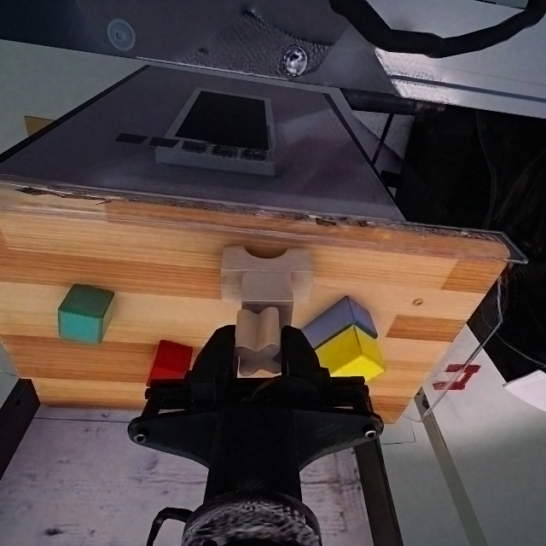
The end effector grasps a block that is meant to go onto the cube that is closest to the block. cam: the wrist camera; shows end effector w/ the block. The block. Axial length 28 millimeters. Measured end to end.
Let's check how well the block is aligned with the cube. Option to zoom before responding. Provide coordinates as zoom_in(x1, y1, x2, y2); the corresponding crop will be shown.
zoom_in(200, 250, 330, 380)
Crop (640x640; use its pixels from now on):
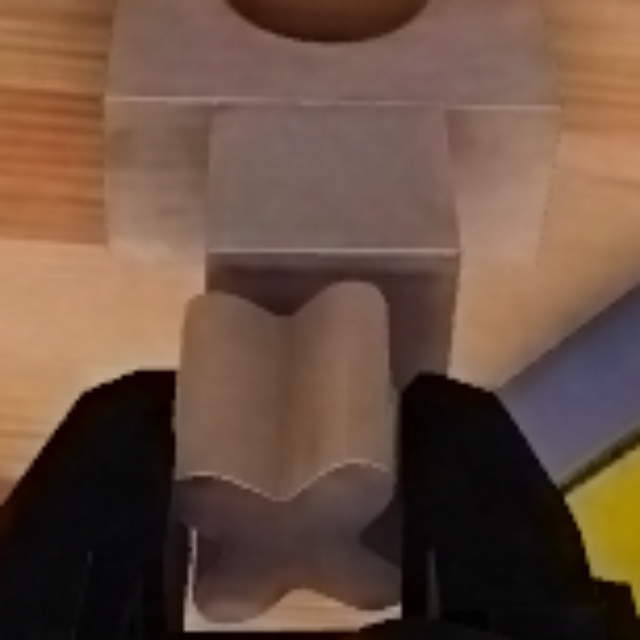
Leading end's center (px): (294, 360)
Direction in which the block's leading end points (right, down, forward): [-0.02, -0.59, 0.81]

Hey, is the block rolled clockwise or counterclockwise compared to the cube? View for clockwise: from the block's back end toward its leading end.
Counterclockwise

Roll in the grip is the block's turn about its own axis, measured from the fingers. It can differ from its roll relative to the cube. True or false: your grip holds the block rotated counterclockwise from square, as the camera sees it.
True

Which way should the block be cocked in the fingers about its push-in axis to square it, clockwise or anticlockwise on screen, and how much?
clockwise, 6.5°
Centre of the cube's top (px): (330, 341)
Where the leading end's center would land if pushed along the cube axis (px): (293, 340)

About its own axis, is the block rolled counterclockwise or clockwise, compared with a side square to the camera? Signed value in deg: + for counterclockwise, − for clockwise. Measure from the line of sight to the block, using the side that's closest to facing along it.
+8.2
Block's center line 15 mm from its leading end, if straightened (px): (295, 458)
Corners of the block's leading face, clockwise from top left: (177, 293), (383, 273), (403, 422), (211, 439)
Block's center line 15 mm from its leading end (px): (292, 454)
